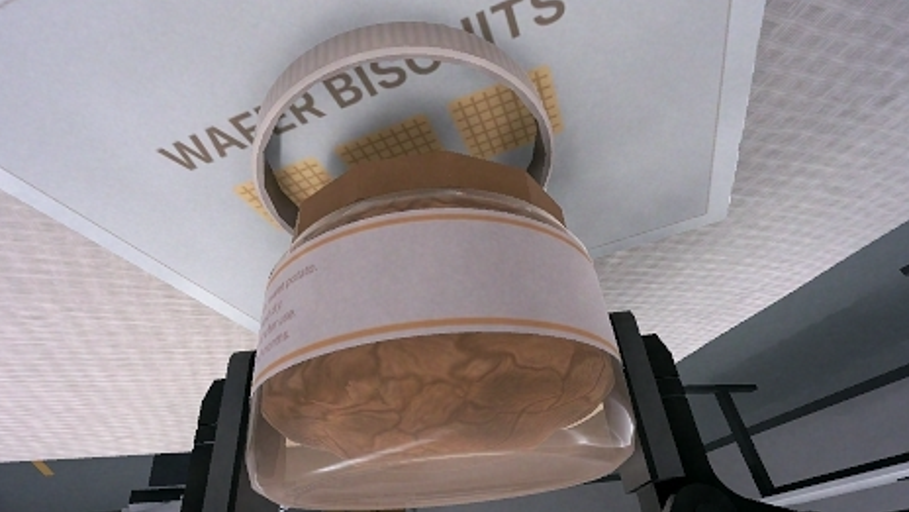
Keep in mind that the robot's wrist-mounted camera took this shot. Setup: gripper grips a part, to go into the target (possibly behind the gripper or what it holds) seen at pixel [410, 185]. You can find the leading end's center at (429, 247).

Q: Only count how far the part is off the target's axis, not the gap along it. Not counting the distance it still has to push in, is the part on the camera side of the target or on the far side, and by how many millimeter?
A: On the far side, 11.5 mm.

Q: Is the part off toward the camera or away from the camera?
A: away from the camera

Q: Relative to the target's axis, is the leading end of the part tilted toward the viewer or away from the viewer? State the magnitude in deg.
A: Toward, 3°

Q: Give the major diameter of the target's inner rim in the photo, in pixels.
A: 282 px

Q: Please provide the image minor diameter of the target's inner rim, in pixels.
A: 203 px

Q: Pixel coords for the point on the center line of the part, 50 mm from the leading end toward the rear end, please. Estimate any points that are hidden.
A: (442, 426)

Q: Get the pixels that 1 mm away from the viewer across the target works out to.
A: 2.5

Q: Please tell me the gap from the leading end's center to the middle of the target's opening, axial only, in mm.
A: 14.1 mm

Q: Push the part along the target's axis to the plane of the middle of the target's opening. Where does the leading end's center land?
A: (424, 210)

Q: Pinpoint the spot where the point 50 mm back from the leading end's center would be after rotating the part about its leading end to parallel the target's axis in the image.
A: (455, 422)
